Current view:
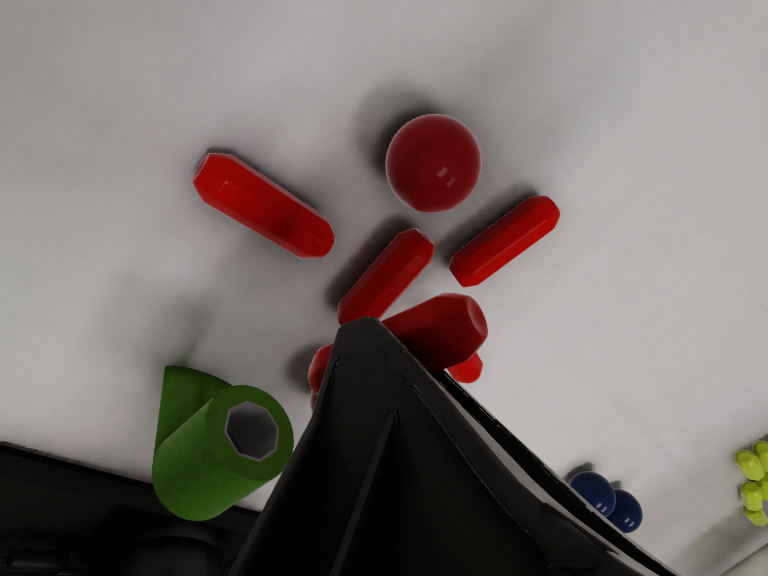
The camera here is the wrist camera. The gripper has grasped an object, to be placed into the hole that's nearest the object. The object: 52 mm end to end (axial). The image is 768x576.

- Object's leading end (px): [321, 380]
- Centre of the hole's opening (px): [252, 430]
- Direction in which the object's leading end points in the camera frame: [-0.79, 0.39, 0.48]
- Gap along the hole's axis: 35.0 mm
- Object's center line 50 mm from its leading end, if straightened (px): [449, 282]
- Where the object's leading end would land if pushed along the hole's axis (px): [254, 431]
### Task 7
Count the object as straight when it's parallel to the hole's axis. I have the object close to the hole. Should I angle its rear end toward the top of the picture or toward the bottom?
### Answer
Top
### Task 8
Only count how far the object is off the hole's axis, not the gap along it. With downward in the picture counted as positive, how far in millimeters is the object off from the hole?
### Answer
+0.7 mm
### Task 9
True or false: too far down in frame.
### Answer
True
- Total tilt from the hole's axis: 12 deg
